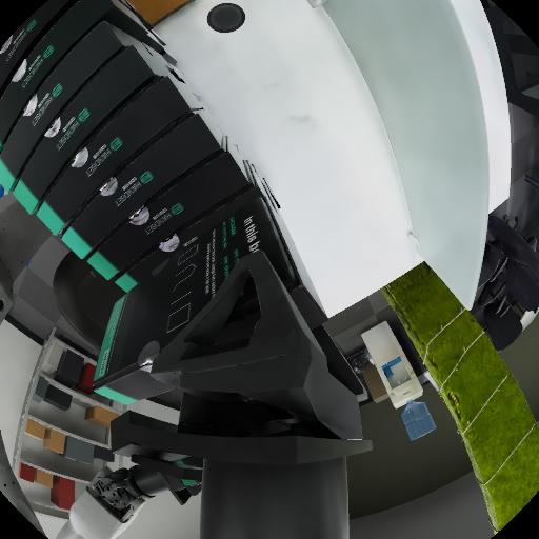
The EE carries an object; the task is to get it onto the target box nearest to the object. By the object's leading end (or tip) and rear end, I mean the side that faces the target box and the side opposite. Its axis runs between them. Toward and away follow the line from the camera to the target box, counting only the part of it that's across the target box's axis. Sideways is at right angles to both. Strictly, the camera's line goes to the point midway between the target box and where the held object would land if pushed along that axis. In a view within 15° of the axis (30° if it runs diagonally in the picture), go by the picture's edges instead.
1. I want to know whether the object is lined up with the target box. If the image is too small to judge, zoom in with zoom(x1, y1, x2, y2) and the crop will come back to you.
zoom(10, 80, 340, 410)
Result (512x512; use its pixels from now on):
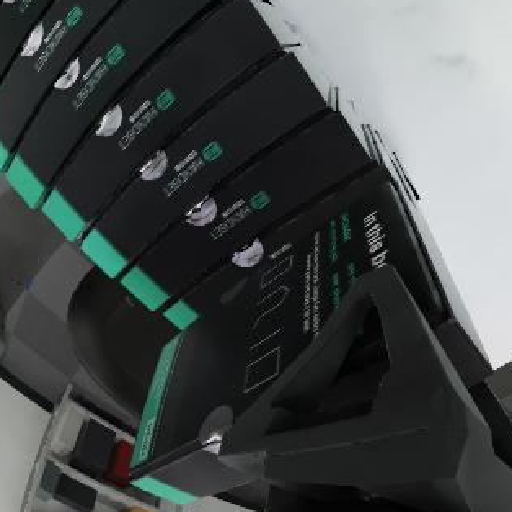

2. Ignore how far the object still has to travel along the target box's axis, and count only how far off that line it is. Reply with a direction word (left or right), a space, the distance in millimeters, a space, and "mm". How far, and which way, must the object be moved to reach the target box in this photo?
left 7 mm

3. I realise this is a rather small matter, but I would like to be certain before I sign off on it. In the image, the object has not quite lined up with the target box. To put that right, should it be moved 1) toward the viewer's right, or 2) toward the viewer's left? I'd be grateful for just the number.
2

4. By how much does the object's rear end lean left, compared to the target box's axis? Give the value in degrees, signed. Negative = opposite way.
-0.6

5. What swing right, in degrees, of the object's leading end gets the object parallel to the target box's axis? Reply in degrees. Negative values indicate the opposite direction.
0.6

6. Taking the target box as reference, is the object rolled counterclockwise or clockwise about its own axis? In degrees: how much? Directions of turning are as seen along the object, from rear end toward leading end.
Counterclockwise, 3.1°

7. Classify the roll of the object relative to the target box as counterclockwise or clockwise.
Counterclockwise
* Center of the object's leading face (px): (273, 292)
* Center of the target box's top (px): (267, 264)
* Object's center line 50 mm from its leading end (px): (266, 353)
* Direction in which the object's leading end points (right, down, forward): [-0.18, -0.63, 0.76]
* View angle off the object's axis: 39.2°
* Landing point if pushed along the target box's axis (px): (277, 268)
